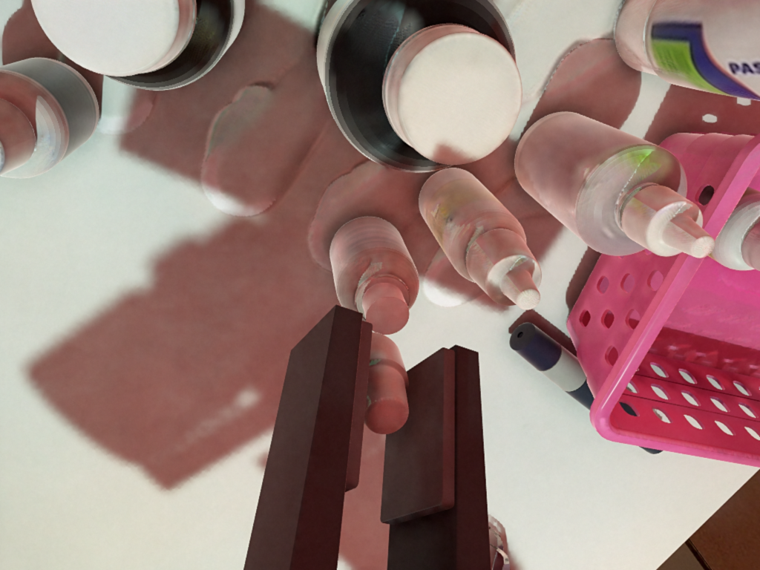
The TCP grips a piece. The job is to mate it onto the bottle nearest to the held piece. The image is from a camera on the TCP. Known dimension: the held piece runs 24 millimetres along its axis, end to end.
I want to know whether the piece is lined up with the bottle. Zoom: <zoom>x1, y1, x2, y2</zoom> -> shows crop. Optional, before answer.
<zoom>200, 220, 470, 490</zoom>
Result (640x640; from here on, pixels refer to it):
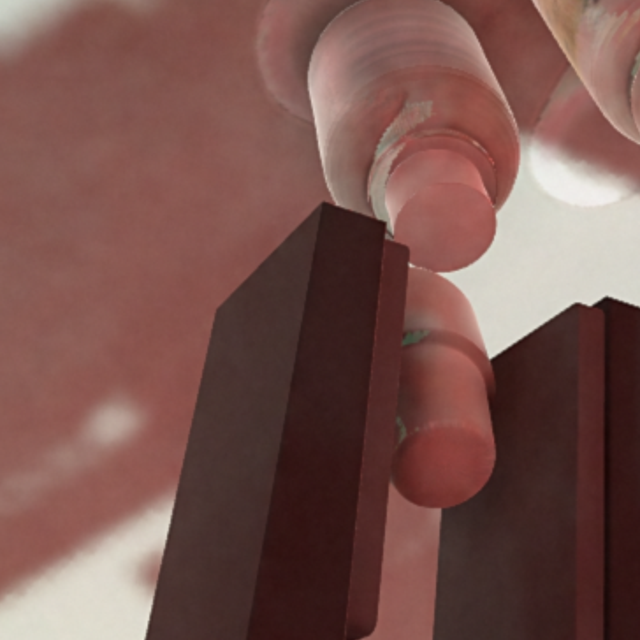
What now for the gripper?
Swing the piece's back end 6 degrees left and 4 degrees away from the camera, pivoting on its leading end. Shift the piece 10.1 mm right and 9.3 mm away from the camera. Then push it straight on.
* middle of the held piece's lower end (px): [390, 343]
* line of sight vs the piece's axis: 32 degrees
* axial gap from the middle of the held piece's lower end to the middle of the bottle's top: 35.5 mm
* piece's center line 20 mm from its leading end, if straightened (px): [415, 460]
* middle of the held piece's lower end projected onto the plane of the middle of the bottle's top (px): [358, 190]
